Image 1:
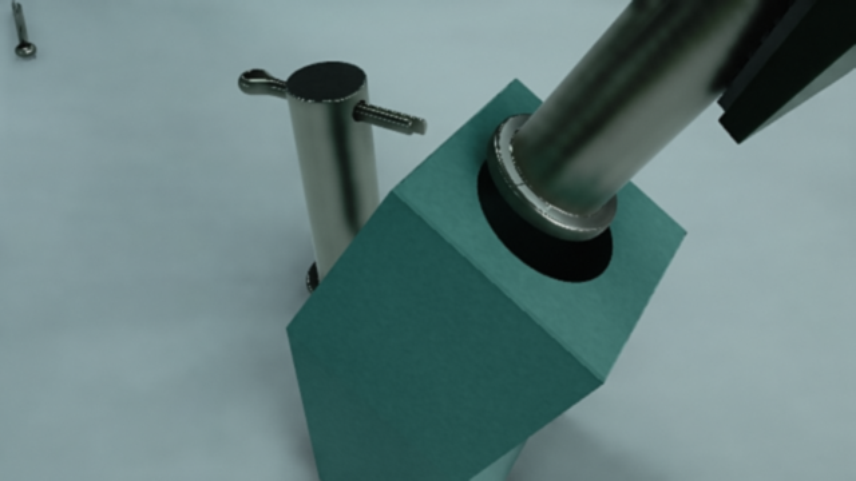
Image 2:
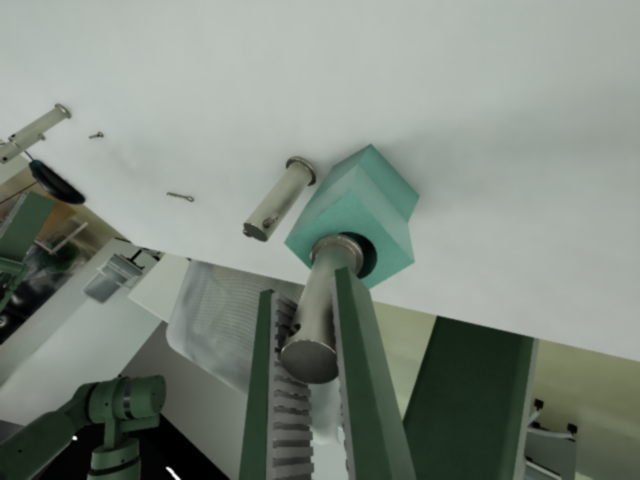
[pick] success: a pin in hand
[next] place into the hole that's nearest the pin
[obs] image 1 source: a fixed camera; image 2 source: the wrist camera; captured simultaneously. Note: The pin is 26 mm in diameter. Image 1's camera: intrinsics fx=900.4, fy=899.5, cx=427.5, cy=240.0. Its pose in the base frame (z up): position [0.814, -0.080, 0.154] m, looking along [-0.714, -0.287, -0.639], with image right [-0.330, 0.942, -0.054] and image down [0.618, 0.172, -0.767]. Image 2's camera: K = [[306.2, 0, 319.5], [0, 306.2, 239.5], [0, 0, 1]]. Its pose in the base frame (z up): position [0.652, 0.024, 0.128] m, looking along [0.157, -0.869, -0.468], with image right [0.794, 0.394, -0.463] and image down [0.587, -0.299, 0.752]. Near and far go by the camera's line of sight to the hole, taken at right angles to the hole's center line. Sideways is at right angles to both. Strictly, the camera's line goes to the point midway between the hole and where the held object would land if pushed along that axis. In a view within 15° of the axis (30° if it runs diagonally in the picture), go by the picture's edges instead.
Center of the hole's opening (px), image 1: (546, 213)
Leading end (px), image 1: (547, 181)
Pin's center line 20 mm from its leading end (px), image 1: (618, 108)
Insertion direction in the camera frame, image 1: [-0.47, 0.55, 0.69]
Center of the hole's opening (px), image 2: (348, 257)
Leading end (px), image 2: (336, 256)
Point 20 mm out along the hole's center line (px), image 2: (344, 280)
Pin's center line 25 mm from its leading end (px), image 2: (329, 286)
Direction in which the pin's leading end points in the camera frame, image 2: [0.17, -0.45, 0.87]
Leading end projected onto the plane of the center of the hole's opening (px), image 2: (337, 254)
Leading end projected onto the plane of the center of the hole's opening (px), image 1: (541, 187)
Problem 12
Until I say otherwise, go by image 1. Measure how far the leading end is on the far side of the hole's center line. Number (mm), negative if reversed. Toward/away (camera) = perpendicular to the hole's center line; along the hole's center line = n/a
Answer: 4.3
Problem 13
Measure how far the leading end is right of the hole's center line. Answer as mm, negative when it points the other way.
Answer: -3.8
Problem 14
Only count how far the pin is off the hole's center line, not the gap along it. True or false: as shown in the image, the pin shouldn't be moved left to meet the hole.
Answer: True
